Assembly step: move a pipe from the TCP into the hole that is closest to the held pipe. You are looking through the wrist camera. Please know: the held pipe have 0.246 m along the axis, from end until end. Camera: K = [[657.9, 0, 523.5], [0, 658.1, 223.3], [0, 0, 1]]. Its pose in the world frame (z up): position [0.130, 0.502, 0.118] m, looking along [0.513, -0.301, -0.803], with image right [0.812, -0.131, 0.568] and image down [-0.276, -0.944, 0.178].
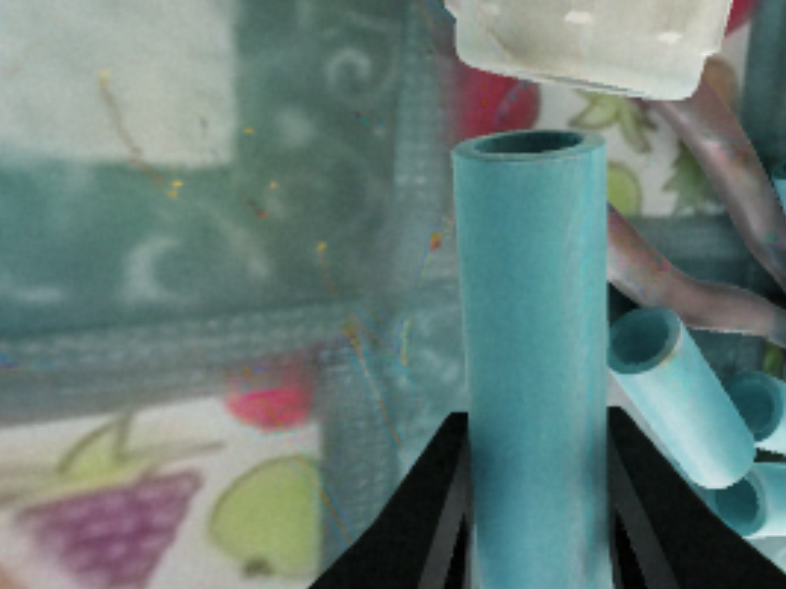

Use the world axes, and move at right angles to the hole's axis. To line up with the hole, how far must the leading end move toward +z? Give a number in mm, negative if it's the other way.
-4
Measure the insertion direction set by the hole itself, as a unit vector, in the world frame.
[0.31, 0.95, 0.05]
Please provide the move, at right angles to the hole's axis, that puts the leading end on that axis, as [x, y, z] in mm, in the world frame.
[8.9, -2.7, -4.2]
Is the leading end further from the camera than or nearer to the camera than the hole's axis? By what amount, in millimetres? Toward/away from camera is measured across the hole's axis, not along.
Hard to tell from this view: somewhere between 32 mm nearer and 3 mm nearer. A closer look or another angle would help.
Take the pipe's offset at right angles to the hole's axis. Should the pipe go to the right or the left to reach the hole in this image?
The right
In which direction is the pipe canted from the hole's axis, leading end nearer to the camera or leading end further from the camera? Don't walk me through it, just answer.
nearer
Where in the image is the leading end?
[529, 137]
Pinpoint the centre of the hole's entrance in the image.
[573, 82]
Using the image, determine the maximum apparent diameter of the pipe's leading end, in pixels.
155
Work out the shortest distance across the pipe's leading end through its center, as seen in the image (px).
24
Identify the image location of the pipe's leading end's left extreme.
[451, 139]
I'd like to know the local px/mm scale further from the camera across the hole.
0.4
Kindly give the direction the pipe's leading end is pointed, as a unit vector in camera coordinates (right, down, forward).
[-0.03, -0.96, -0.28]
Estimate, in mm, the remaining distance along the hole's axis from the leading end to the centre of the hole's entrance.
9 mm
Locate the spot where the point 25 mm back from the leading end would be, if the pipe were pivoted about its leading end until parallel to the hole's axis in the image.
[500, 313]
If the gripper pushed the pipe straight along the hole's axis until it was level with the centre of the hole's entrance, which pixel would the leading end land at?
[539, 73]
